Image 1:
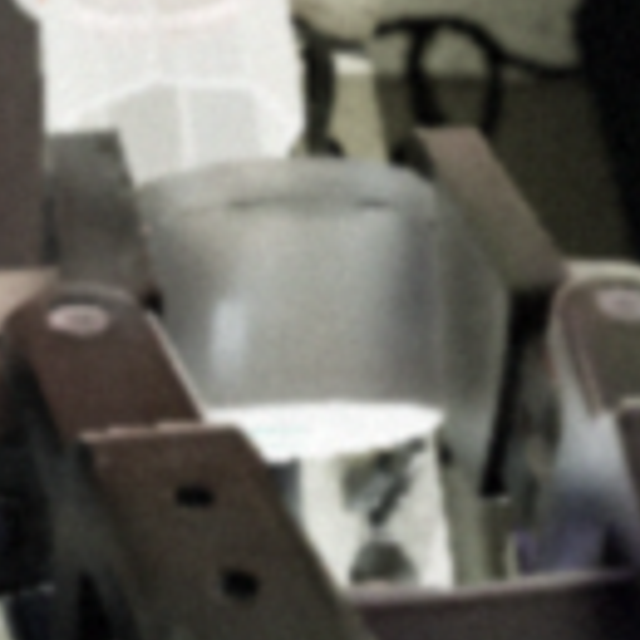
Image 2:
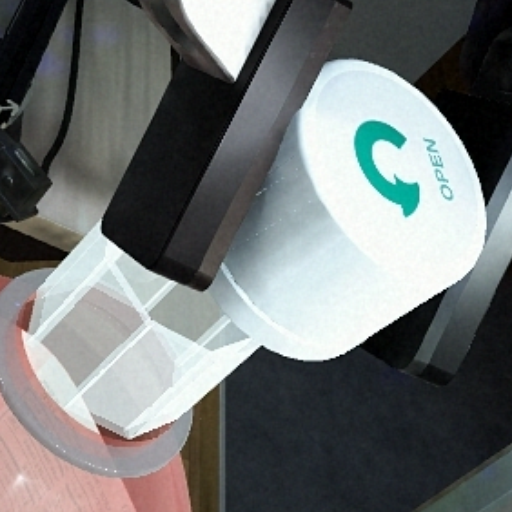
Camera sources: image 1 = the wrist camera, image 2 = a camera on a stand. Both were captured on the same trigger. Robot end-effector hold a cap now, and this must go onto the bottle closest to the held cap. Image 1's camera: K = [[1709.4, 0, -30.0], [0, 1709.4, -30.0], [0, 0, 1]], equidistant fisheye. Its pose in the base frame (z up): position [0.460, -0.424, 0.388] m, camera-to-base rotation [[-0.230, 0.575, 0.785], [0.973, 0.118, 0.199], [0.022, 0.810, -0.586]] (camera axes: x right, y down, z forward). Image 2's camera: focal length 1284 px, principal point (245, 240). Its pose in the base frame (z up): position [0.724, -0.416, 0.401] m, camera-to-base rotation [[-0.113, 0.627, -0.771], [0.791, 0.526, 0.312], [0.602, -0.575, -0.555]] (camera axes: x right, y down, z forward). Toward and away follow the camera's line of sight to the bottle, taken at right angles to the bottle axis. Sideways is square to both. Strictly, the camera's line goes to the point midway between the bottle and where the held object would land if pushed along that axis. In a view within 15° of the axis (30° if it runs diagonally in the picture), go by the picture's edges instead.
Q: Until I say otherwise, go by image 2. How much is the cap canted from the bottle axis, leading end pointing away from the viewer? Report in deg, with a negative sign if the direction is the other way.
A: 9

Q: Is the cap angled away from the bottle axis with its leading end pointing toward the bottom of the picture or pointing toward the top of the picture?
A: Up

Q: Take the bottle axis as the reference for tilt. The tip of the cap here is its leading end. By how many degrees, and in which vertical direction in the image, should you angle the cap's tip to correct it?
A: 5° down

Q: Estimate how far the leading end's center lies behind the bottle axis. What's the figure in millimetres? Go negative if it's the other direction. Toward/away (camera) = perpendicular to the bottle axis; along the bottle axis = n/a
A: 7.0
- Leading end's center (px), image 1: (274, 204)
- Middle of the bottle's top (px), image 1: (175, 143)
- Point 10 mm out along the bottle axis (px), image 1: (183, 232)
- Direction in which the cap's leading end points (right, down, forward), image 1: [0.00, -0.90, 0.43]
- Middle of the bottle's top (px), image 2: (188, 274)
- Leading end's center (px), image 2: (280, 248)
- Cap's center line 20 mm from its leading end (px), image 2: (382, 176)
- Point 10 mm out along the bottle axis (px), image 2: (234, 229)
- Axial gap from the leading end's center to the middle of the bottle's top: 8.5 mm
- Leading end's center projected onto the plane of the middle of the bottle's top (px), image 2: (241, 284)
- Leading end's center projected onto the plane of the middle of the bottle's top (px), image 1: (264, 129)

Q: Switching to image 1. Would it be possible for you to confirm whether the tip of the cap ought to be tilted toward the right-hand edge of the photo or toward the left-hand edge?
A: It ought to be tilted toward the left-hand edge.
